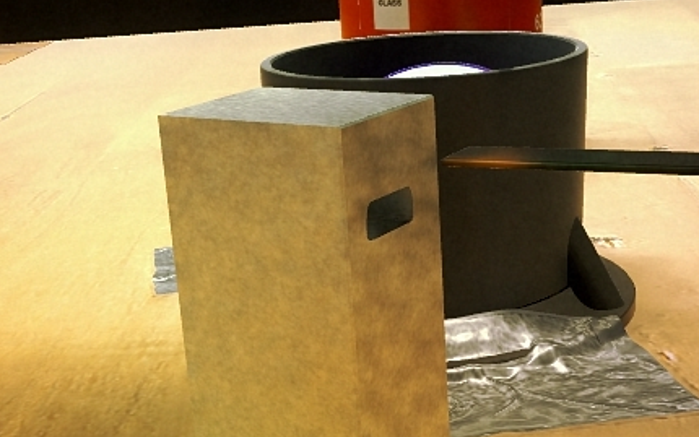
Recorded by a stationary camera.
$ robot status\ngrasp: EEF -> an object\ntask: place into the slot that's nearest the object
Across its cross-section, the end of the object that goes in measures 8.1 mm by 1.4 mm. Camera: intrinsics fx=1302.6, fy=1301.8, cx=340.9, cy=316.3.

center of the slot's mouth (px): (390,212)
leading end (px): (453,155)
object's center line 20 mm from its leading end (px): (589,158)
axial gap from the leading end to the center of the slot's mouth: 12.2 mm
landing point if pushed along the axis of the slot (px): (379,150)
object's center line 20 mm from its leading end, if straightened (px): (588,166)
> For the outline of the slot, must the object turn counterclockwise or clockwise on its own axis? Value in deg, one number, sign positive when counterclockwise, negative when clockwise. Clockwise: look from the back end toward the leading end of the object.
-2
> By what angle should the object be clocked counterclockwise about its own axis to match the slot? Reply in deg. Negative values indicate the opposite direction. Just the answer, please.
-2
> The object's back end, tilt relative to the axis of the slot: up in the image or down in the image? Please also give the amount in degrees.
3° up
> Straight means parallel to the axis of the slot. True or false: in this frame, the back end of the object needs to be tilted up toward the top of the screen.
False
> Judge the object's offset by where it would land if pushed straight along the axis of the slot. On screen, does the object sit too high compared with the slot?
Yes
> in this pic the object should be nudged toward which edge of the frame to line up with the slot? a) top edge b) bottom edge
b
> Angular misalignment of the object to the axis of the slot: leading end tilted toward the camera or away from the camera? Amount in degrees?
1° toward
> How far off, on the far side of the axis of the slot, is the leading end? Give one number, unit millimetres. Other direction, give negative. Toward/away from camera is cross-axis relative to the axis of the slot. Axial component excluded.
-4.4
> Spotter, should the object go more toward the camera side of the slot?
No
